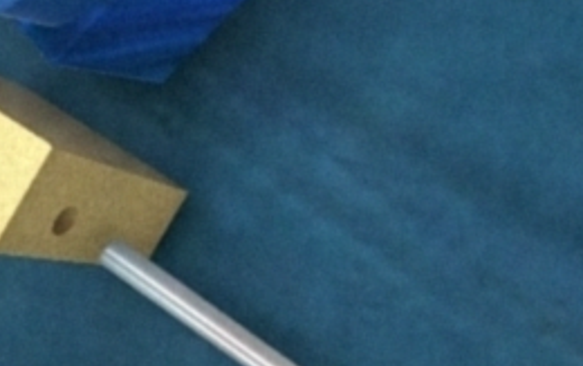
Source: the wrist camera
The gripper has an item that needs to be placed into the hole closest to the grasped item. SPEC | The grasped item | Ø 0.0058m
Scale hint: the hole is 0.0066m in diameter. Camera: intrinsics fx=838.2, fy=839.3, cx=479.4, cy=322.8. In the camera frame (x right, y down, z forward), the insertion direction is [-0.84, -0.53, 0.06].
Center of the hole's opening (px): [65, 220]
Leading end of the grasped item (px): [109, 250]
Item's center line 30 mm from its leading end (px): [230, 337]
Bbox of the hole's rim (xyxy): [52, 205, 78, 235]
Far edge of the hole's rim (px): [73, 225]
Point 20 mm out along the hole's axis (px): [150, 275]
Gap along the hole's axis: 10.0 mm
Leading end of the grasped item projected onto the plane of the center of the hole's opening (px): [67, 223]
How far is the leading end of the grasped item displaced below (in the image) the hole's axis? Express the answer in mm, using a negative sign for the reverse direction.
0.3
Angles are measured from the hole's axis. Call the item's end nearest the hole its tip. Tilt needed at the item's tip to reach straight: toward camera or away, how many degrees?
Toward, 3°
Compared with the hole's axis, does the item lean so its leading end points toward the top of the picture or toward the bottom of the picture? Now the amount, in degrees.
Up, 3°
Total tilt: 4°
